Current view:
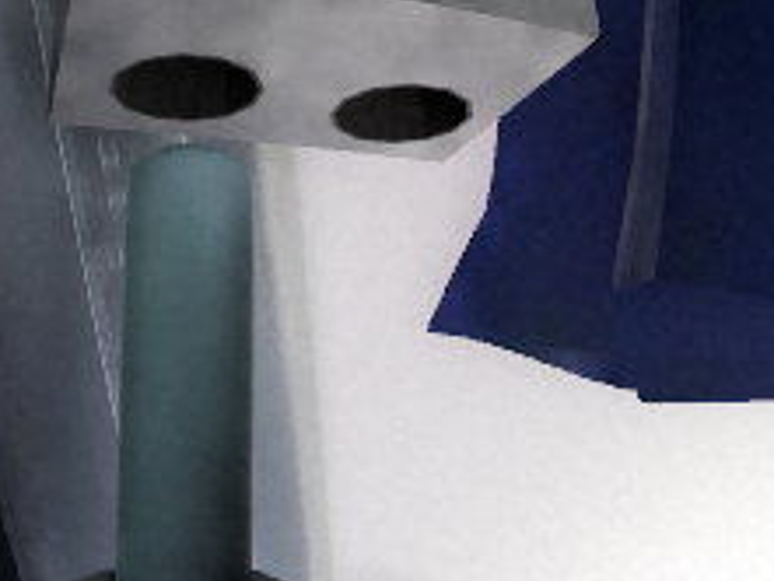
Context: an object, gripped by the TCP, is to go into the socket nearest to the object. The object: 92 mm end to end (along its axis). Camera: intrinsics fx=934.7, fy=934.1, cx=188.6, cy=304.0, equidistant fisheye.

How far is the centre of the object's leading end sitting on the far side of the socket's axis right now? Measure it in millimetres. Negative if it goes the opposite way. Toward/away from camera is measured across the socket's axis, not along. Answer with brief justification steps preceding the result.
Leading end at (191, 158), socket at (186, 89)
Gap along the axis ≈ 8.4 mm
Pushed straight in, it lands at (191, 104)
Its miss has a component of 14.8 px further from the camera
Scale that way ≈ 3.08 px/mm
Offset = 14.8 / 3.08 = 4.8 mm
So: 4.8
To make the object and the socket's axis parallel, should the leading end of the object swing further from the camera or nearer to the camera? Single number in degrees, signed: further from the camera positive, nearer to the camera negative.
0
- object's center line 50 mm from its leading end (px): (182, 521)
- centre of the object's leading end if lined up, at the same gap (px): (185, 145)
